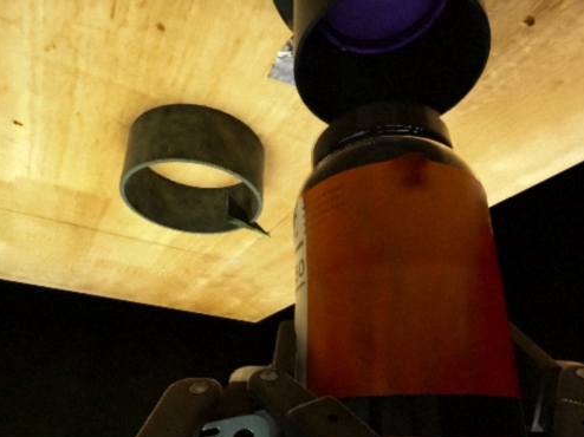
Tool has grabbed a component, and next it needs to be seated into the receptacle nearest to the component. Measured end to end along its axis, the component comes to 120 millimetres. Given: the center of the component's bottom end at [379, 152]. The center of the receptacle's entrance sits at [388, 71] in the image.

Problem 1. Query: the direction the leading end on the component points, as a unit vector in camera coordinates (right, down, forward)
[-0.01, -0.94, 0.35]
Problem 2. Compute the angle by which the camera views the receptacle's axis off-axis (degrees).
44°
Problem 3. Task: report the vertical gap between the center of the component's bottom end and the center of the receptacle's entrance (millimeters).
35.4 mm
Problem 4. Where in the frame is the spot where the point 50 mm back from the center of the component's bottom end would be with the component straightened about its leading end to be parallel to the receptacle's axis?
[388, 265]
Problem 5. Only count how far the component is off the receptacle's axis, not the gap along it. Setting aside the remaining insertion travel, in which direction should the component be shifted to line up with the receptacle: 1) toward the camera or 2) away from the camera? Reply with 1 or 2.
1
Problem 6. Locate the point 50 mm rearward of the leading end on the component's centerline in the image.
[389, 265]
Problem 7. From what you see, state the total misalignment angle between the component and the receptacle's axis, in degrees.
1°
